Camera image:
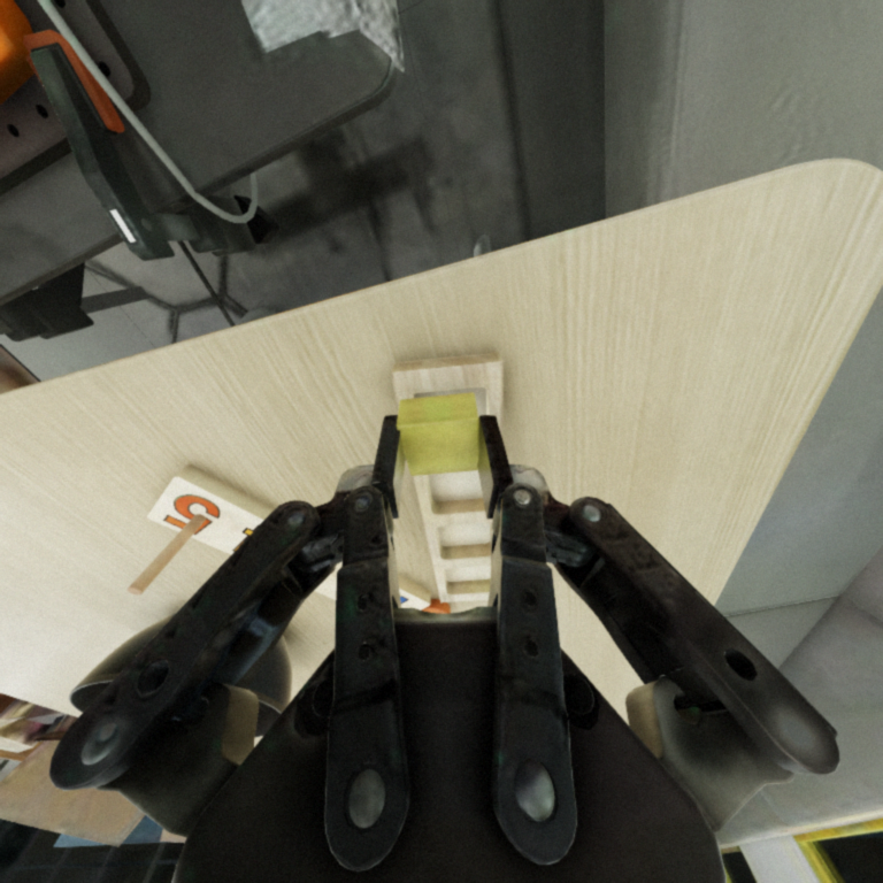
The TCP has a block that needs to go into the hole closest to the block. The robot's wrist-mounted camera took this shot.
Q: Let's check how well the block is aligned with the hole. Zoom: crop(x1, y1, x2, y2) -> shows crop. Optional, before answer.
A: crop(350, 280, 540, 470)
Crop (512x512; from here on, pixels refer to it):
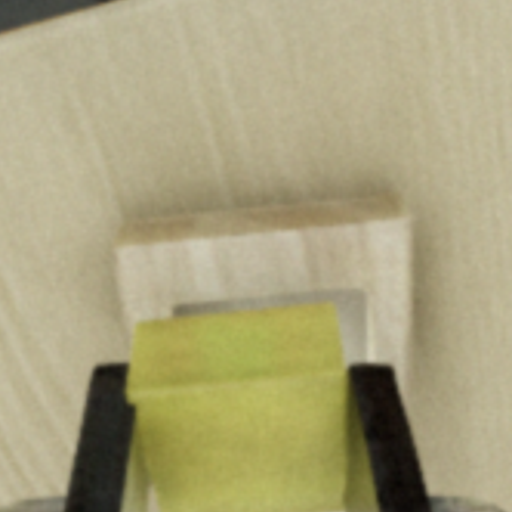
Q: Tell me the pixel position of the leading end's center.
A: (244, 383)
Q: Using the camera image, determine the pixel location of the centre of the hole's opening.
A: (275, 385)
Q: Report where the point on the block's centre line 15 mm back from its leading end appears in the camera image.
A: (246, 448)
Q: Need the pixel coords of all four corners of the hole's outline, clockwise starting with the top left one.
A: (160, 306), (375, 285), (376, 455), (189, 471)
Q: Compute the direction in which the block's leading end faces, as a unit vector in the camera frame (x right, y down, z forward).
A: [-0.02, -0.71, 0.71]
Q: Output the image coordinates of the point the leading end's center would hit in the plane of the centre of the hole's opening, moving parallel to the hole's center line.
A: (243, 323)
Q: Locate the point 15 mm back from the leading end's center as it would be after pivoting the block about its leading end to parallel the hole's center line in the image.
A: (245, 434)
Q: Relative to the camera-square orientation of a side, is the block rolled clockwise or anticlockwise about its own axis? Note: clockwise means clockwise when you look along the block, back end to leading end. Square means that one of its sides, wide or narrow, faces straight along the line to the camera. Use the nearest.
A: anticlockwise
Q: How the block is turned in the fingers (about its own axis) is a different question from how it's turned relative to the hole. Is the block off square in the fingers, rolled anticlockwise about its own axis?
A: yes
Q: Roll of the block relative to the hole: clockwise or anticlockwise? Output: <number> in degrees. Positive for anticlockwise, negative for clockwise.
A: 1
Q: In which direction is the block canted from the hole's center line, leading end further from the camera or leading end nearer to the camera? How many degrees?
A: nearer, 10°
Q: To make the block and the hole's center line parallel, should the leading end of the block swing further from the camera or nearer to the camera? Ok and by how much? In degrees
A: further, 10°
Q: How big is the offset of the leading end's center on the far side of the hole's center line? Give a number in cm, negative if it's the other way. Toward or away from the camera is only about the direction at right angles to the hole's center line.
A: -1.4
